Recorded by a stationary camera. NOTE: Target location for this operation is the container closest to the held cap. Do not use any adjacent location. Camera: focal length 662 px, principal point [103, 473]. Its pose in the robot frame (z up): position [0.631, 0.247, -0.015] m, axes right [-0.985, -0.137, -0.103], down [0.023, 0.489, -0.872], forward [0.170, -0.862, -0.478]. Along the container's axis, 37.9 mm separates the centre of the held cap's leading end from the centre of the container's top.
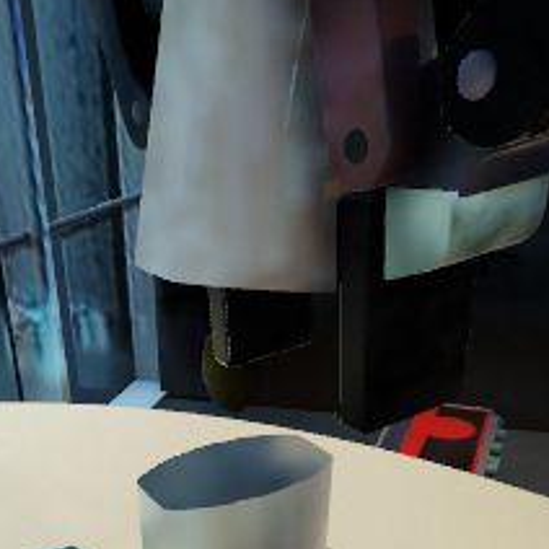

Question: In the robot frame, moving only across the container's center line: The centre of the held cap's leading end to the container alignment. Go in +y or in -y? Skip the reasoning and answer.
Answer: +y

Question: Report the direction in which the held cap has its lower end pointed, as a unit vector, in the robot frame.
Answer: [0.19, 0.06, -0.98]

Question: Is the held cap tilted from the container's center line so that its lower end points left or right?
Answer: Left

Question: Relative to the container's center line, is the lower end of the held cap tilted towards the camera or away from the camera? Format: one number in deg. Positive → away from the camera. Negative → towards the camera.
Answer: -4

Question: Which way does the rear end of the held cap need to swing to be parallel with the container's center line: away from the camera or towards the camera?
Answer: Towards

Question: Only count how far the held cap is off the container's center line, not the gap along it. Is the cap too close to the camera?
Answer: No.

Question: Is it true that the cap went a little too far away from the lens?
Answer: Yes

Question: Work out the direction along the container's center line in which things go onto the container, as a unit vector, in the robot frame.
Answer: [0.00, 0.00, -1.00]

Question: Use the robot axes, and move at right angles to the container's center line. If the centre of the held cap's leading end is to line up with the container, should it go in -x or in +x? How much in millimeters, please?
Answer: +x, 5 mm

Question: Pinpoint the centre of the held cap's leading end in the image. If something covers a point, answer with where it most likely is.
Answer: [263, 275]

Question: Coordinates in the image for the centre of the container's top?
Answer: [235, 467]

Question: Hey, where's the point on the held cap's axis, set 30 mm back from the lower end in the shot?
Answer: [301, 80]

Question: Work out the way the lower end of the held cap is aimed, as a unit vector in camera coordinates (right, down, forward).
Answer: [-0.09, 0.89, 0.45]

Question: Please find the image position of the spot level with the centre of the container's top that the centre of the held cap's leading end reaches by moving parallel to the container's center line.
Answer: [261, 462]

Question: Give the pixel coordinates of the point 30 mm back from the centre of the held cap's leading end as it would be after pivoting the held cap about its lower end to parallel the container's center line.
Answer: [266, 80]

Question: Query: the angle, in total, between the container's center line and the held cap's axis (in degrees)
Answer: 11°
